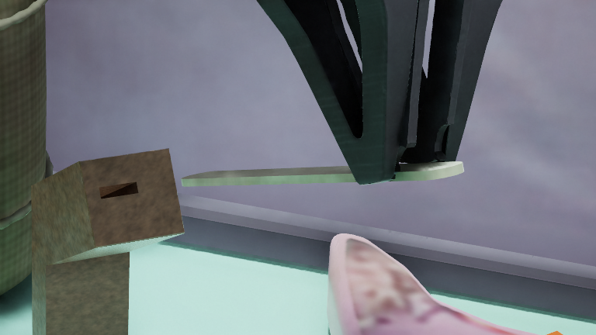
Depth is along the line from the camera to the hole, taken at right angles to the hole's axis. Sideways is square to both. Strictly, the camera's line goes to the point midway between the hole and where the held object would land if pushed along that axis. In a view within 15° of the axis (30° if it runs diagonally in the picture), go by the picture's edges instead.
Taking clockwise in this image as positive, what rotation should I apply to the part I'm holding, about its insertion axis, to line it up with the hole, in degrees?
+5°

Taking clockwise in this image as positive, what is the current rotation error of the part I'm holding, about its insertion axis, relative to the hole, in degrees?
-5°

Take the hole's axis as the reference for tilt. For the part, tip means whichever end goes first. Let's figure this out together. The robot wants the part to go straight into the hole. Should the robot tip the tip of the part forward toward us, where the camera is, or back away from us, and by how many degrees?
Back away from us, 6 degrees.

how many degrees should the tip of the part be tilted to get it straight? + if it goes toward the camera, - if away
-6°

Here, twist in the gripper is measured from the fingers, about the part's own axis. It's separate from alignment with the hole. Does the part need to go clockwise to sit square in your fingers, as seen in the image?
Yes

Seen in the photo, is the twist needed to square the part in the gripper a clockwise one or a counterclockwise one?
It's a clockwise twist.

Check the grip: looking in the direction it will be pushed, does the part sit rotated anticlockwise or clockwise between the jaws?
It sits rotated anticlockwise between the jaws.

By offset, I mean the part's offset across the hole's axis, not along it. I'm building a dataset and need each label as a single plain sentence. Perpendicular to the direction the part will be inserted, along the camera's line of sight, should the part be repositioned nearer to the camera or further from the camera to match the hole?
It should be repositioned nearer to the camera.

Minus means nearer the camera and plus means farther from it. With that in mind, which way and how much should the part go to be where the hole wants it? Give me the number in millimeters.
-12 mm

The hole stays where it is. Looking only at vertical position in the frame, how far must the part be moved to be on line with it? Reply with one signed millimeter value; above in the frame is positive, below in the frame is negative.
+5 mm

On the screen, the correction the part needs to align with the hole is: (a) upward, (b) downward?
(a) upward

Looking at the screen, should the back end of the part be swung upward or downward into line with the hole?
upward

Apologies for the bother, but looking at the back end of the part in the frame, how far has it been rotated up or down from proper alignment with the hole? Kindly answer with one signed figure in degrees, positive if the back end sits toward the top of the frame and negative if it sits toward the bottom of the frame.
-10°
